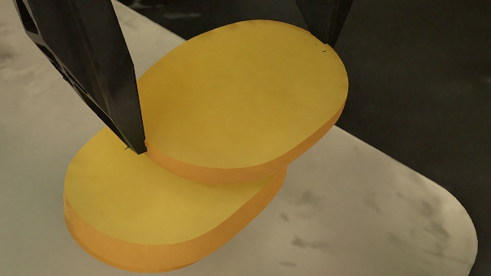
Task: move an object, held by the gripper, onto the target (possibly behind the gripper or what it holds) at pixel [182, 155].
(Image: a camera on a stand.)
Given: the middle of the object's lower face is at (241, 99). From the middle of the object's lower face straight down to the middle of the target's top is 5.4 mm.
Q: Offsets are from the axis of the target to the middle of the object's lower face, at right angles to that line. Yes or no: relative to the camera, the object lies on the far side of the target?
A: Yes
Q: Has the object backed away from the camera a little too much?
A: Yes
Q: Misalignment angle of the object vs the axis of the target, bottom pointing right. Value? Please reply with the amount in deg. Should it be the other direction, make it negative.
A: -1
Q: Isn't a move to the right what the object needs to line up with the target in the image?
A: No
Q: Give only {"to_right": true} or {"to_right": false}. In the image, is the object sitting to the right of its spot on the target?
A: {"to_right": true}
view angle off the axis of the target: 36°
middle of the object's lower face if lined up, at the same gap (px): (182, 144)
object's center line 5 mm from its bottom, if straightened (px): (243, 88)
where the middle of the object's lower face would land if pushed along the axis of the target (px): (239, 110)
